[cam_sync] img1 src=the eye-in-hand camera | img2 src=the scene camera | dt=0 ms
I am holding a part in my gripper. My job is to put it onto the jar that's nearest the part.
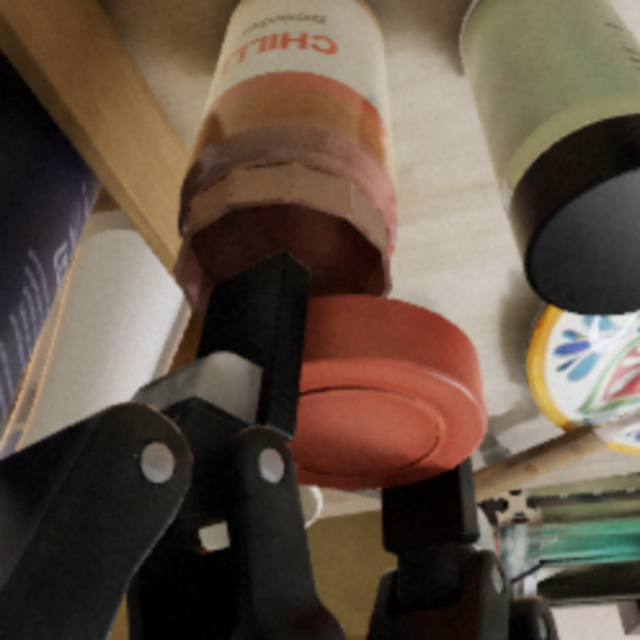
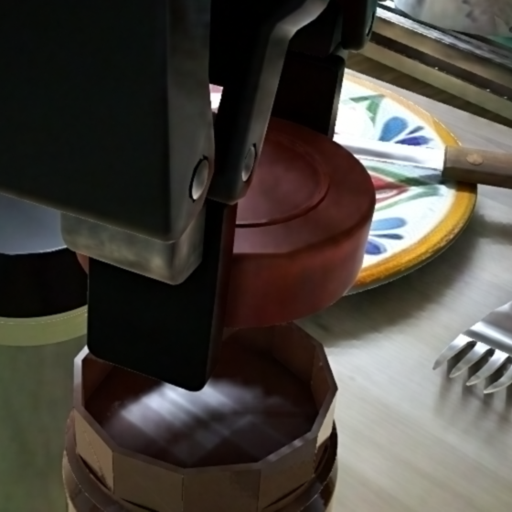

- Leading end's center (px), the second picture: (220, 237)
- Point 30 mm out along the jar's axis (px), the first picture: (275, 394)
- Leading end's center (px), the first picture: (353, 374)
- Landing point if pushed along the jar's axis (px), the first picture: (351, 311)
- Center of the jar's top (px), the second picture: (204, 374)
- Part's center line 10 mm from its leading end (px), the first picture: (352, 415)
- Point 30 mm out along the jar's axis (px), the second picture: (209, 238)

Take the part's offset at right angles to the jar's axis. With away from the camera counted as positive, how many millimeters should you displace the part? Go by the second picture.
-18.9 mm
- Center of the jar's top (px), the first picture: (284, 280)

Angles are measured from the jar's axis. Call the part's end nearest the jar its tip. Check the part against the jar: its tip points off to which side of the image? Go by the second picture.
Left
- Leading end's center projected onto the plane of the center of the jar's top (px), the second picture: (216, 311)

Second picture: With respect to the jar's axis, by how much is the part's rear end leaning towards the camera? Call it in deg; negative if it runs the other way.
1

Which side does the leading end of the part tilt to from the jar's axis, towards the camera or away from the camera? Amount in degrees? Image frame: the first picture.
1° towards

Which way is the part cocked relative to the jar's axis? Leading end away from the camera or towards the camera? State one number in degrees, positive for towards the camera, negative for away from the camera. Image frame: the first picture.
1

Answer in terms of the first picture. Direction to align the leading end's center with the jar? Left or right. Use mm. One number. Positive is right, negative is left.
-15.8
